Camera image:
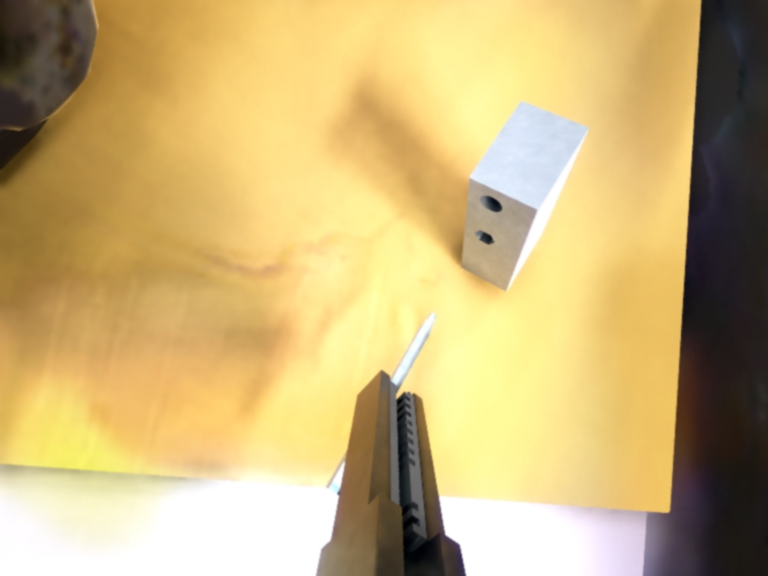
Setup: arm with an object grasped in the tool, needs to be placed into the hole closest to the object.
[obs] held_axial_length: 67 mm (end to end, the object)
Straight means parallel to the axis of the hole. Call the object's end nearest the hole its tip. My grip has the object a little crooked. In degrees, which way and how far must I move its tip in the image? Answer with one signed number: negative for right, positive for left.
-3°

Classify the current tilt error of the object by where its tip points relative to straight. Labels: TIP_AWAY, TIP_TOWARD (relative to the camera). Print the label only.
TIP_AWAY

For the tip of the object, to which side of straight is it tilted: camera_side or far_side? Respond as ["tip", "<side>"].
["tip", "far_side"]

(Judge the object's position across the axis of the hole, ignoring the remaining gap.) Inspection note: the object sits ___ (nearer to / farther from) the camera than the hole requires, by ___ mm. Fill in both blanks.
Farther from, 7 mm

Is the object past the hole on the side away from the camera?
Yes
